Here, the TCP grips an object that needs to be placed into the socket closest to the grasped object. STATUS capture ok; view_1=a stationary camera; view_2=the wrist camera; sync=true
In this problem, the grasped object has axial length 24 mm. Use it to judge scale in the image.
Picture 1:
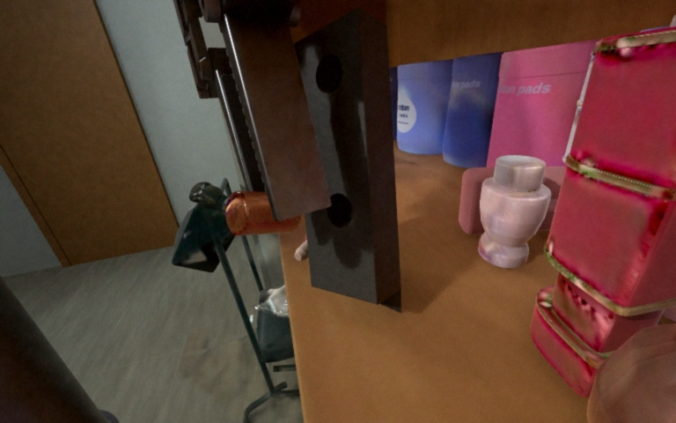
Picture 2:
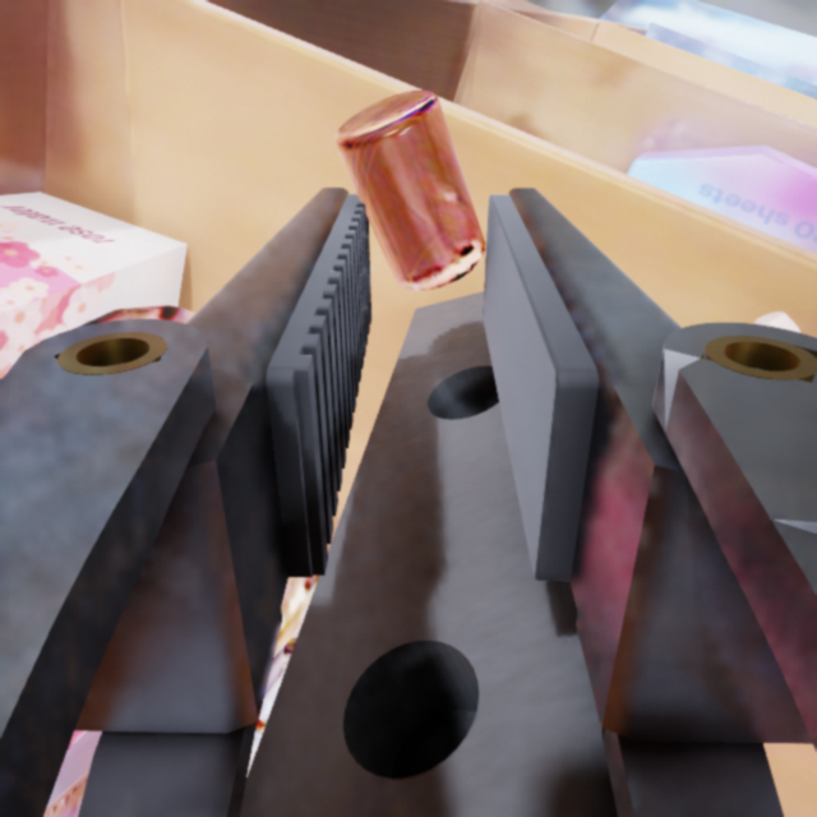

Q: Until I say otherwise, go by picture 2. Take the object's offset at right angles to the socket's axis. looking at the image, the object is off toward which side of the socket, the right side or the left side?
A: the right side
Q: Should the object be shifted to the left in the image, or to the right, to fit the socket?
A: It should be shifted to the left.
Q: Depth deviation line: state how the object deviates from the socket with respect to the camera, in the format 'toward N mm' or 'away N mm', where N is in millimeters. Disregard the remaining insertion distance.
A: toward 4 mm
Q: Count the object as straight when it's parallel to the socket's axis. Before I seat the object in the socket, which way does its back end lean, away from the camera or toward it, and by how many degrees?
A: Toward the camera, by 8 degrees.
